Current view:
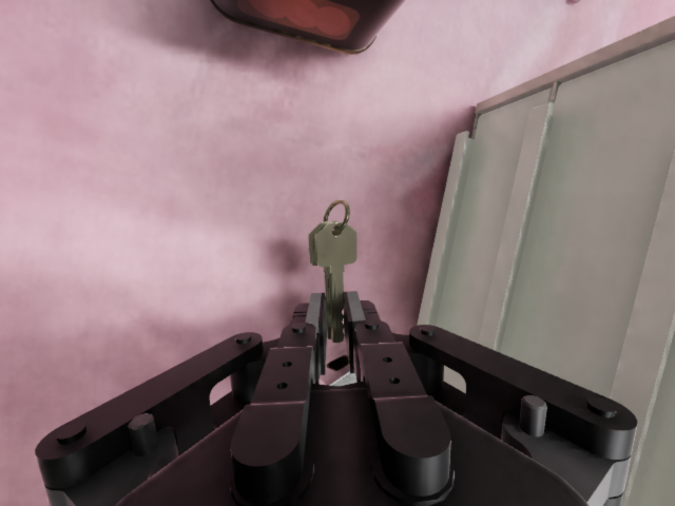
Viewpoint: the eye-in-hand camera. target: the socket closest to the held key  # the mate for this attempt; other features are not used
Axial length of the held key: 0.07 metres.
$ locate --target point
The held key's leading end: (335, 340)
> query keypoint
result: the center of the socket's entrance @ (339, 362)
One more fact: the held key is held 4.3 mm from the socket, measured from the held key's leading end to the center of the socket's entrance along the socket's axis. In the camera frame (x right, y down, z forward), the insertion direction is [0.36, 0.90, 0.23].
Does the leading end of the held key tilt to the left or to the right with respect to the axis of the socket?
Left

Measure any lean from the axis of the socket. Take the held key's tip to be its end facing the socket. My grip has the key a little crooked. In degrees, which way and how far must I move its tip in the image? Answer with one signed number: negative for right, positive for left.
-20°

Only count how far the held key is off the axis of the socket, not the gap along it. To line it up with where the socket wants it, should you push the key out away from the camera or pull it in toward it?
Pull in

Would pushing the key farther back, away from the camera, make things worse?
Yes

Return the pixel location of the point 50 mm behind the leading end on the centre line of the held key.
(332, 243)

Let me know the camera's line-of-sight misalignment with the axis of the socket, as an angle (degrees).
59°

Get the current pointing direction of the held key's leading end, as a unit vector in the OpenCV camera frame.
[0.02, 0.97, 0.23]

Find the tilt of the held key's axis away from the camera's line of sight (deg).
62°

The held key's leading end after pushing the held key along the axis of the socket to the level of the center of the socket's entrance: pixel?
(338, 348)
